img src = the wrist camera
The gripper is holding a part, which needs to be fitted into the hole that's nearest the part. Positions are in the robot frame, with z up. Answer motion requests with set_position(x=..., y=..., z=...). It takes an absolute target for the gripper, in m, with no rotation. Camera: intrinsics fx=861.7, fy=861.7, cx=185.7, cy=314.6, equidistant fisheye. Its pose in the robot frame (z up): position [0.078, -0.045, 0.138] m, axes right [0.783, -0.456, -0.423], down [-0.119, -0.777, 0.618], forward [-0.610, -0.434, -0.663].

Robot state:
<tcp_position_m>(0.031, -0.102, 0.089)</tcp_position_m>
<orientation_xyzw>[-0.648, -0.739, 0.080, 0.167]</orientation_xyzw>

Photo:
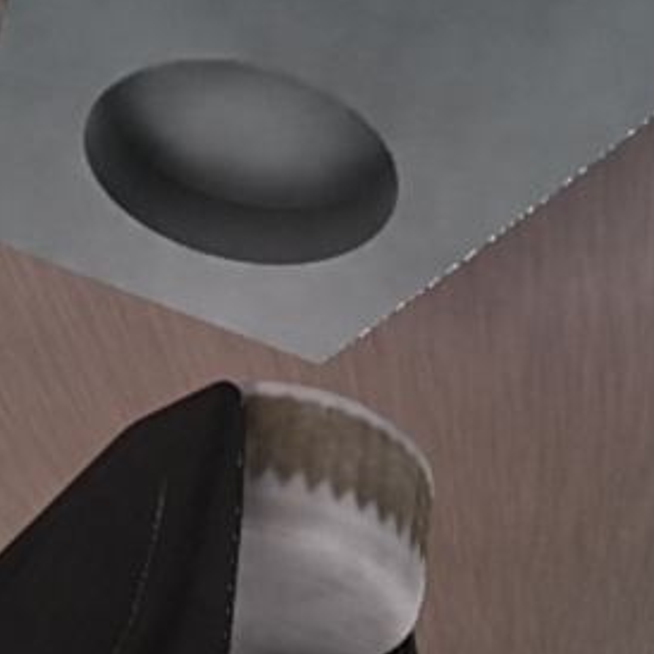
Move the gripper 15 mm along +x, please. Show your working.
Now at (0.031, -0.102, 0.089)
Move by (0.015, 0.000, 0.000)
x: 0.031 + 0.015 = 0.046
y: -0.102 + 0.000 = -0.102
z: 0.089 + 0.000 = 0.089
So: set_position(x=0.046, y=-0.102, z=0.089)

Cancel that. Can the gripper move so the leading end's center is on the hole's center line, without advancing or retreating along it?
set_position(x=0.026, y=-0.090, z=0.094)
